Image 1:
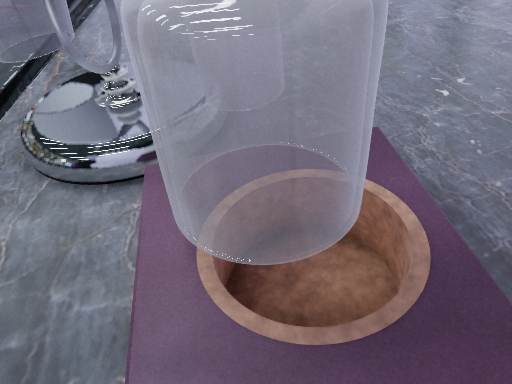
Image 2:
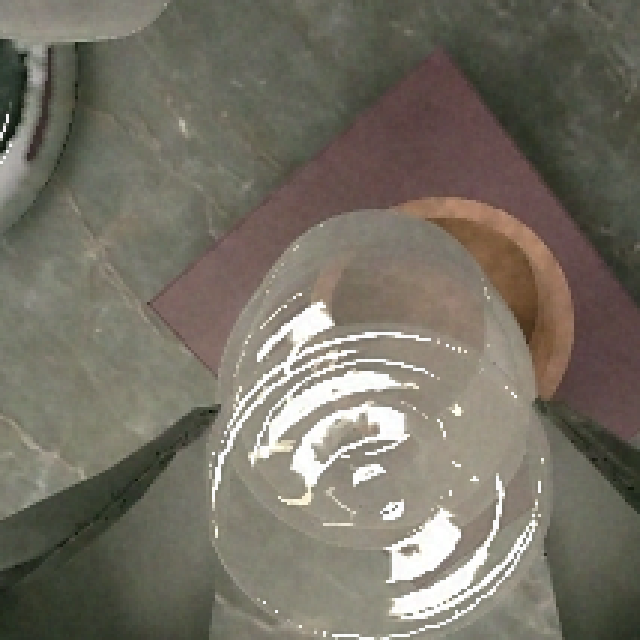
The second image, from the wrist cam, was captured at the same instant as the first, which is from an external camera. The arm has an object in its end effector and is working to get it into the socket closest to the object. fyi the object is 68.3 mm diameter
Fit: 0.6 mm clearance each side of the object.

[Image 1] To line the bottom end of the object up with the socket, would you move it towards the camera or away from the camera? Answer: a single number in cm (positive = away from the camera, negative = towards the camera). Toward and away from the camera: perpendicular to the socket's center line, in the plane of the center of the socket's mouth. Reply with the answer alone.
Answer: -1.33

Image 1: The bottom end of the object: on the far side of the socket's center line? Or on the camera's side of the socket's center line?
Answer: far side

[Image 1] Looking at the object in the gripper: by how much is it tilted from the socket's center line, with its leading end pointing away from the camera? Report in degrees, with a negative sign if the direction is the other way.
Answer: -1

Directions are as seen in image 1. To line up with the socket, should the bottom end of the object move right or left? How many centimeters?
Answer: right, 1.44 cm

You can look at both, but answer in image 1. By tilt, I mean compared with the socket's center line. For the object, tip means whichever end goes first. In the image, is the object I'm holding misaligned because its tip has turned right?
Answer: No
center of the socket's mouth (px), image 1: (308, 238)
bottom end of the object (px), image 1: (266, 193)
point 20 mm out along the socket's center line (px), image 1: (308, 196)
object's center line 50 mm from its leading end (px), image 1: (257, 60)
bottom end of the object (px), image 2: (376, 329)
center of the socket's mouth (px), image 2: (440, 333)
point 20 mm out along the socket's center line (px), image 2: (444, 353)
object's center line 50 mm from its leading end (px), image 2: (377, 381)
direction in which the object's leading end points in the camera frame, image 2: [-0.02, -0.31, 0.95]
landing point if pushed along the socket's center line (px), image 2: (377, 319)
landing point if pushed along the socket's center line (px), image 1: (268, 214)
